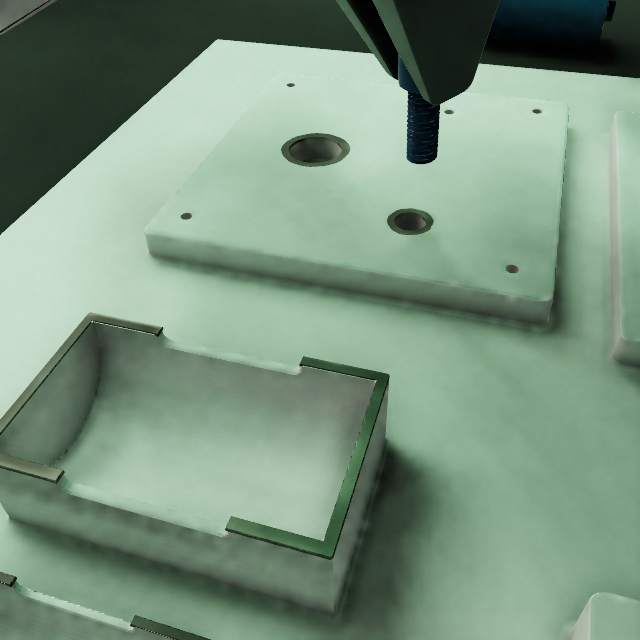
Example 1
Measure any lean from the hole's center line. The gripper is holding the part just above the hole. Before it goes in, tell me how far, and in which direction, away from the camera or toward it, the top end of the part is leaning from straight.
3 degrees, toward the camera
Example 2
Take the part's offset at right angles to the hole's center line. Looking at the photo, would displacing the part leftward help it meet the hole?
Yes
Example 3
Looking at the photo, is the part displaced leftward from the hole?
No
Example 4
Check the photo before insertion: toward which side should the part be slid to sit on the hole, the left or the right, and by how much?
The left, 1.7 mm
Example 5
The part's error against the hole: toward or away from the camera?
Away
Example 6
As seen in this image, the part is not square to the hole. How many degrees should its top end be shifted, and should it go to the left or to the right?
2 degrees, to the right
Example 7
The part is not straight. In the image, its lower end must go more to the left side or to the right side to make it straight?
left
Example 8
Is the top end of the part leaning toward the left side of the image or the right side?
Left side
